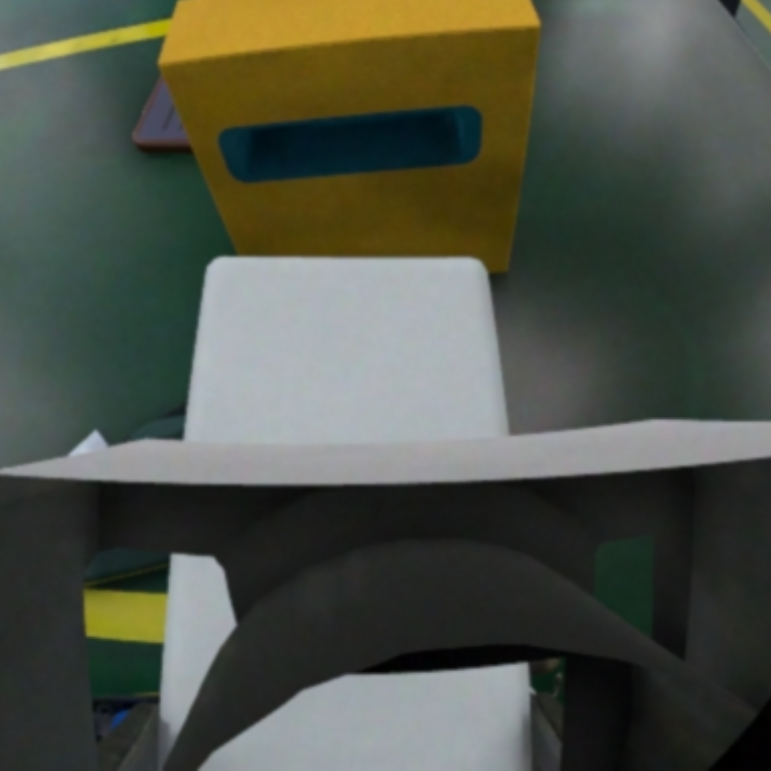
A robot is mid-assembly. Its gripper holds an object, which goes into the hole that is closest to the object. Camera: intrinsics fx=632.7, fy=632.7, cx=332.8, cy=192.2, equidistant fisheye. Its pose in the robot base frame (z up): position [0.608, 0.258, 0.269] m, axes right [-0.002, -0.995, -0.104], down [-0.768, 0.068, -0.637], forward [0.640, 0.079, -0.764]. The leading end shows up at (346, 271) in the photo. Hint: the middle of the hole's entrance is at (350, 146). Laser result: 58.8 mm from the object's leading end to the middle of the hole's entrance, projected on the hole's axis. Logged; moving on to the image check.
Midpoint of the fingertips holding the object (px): (344, 727)
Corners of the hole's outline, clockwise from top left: (232, 131), (463, 109), (462, 160), (249, 179)
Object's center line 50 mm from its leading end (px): (346, 462)
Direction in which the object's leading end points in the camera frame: [0.01, -0.76, 0.65]
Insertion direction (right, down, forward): [0.00, -0.77, 0.64]
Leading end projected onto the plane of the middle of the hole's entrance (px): (343, 112)
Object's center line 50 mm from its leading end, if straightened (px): (349, 462)
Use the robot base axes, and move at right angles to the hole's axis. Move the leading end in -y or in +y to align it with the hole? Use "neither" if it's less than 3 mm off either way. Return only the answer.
neither
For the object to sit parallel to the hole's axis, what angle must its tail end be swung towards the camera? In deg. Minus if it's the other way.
-1
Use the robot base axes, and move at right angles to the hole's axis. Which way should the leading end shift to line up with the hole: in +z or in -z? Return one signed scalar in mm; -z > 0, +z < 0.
15.3
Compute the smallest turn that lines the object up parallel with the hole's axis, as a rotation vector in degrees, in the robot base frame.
[0, -1, 1]
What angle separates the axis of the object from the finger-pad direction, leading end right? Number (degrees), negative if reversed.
1
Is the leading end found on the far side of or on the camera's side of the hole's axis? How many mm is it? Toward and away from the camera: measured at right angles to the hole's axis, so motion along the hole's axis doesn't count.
Camera's side, 15.2 mm
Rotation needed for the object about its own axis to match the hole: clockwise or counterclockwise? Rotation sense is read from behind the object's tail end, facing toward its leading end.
Counterclockwise
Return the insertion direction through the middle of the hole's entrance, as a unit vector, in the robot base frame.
[1.00, 0.00, 0.00]
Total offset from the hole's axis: 15.3 mm
